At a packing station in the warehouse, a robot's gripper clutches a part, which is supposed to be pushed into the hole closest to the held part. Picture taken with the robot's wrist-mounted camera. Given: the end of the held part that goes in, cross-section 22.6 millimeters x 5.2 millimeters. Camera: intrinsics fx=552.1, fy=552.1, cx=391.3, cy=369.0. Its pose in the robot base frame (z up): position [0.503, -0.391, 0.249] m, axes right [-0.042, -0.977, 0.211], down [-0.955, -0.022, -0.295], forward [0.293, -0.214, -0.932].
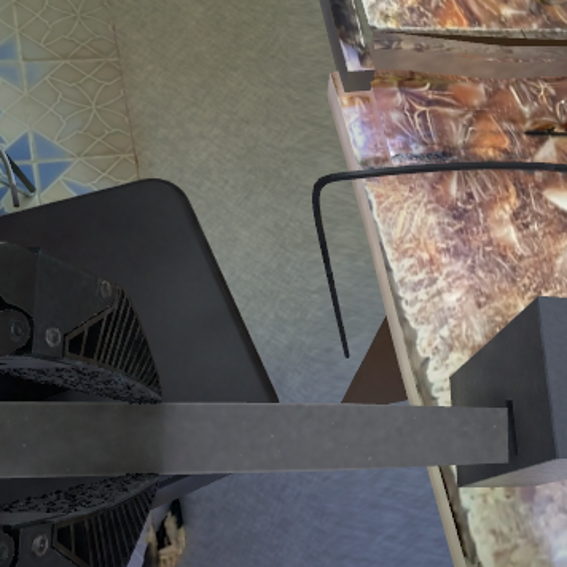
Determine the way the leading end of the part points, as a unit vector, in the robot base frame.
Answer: [0.01, -1.00, 0.01]

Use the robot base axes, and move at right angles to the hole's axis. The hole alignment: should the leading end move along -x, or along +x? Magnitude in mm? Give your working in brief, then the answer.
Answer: Move down in the image ≈ -3.3 mm, along [-0.98, 0.00, -0.19]
Move farther from the camera ≈ 0.6 mm, along [0.19, 0.00, -0.98]
x: -3.3 × -0.98 + 0.6 × 0.19 = 3.3 mm
Final answer: +x, 3.3 mm

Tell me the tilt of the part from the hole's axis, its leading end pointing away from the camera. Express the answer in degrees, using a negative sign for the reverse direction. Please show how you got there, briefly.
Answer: If it were straight, the part would be seen about 66° from end-on
It's seen about 66° from end-on
Its back end leans 66 - 66 = 0°
Final answer: 0

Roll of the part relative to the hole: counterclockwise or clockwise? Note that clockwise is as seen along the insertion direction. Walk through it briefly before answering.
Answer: Across its leading end, its midline runs from (504, 408) to (506, 462)
Matched to the hole, that would run from (502, 408) to (508, 462)
So it's rolled about 12° clockwise
Final answer: clockwise

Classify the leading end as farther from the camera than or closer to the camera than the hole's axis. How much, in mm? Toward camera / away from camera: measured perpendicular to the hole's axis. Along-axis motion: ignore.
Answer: closer, 0.6 mm

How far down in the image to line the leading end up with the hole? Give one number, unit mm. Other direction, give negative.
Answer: -3.3

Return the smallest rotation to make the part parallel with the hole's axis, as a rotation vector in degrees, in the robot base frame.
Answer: [0, 0, 0]

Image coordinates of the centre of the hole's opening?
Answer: (511, 426)

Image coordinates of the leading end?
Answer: (505, 435)

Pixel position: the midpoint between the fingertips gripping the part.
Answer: (143, 438)

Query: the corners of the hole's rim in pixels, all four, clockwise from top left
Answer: (505, 400), (511, 396), (518, 455), (511, 457)

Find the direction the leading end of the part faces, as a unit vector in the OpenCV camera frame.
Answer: [0.98, 0.01, 0.21]

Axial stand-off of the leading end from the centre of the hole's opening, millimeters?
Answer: 3.1 mm

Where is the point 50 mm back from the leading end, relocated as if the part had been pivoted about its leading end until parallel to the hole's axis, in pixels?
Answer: (383, 435)

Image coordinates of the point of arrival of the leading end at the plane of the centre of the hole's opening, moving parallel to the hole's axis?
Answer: (512, 435)

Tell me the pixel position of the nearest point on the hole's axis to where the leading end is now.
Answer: (504, 426)
